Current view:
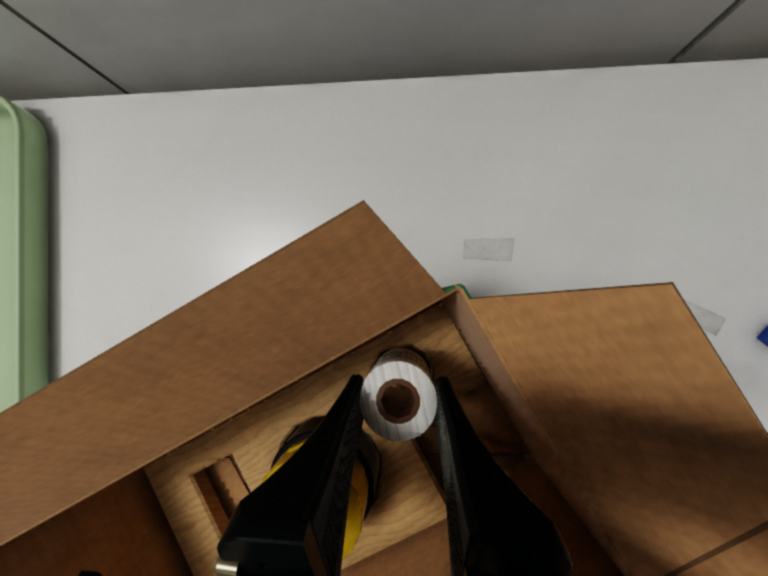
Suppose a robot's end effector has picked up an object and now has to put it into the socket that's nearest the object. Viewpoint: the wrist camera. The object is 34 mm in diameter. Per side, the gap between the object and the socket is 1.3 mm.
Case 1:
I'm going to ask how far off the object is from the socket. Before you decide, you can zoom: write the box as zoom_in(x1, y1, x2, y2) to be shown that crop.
zoom_in(360, 320, 470, 430)
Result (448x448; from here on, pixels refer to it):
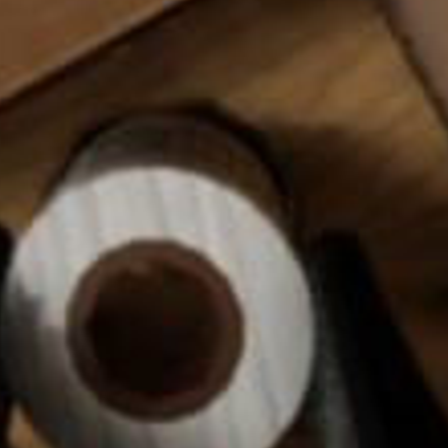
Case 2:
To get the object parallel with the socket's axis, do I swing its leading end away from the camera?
no
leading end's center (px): (167, 233)
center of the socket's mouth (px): (170, 228)
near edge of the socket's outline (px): (183, 97)
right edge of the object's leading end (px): (284, 248)
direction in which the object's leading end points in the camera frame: [0.09, 0.09, 0.99]
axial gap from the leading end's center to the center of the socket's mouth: 3.8 mm
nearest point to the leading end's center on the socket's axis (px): (170, 236)
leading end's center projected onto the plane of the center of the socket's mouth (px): (168, 226)
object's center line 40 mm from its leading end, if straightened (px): (156, 336)
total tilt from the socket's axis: 4 degrees
